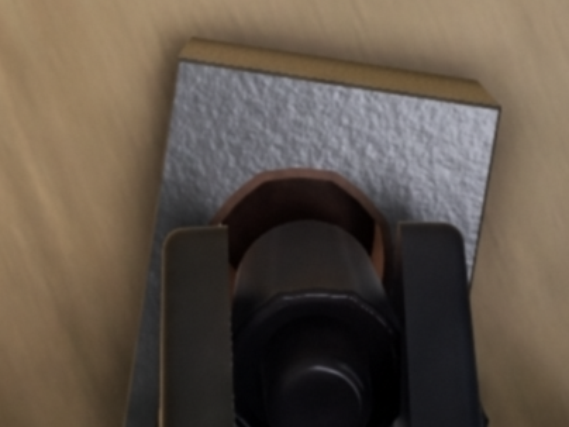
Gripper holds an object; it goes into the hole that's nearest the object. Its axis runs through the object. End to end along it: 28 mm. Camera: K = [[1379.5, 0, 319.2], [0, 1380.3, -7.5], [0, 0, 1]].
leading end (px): [305, 285]
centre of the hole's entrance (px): [298, 261]
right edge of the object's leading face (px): [376, 283]
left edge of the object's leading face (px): [234, 288]
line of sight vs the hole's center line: 15.4°
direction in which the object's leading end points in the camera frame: [-0.06, -0.19, 0.98]
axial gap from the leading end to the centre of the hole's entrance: 8.4 mm
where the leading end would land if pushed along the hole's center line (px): [305, 265]
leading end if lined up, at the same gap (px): [298, 281]
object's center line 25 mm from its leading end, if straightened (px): [307, 362]

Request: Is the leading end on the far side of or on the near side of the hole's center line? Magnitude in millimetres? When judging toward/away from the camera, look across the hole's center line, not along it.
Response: far side, 0.5 mm

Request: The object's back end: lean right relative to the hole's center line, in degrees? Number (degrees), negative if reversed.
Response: 2.0

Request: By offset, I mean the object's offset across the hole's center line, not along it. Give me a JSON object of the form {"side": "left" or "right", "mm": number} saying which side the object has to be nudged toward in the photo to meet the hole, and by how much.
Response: {"side": "left", "mm": 0.7}

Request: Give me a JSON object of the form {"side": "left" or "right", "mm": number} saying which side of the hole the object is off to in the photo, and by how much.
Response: {"side": "right", "mm": 0.7}

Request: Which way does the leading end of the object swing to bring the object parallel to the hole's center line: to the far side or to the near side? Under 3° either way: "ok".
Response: far side

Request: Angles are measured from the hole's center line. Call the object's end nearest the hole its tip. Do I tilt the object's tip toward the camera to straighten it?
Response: No.
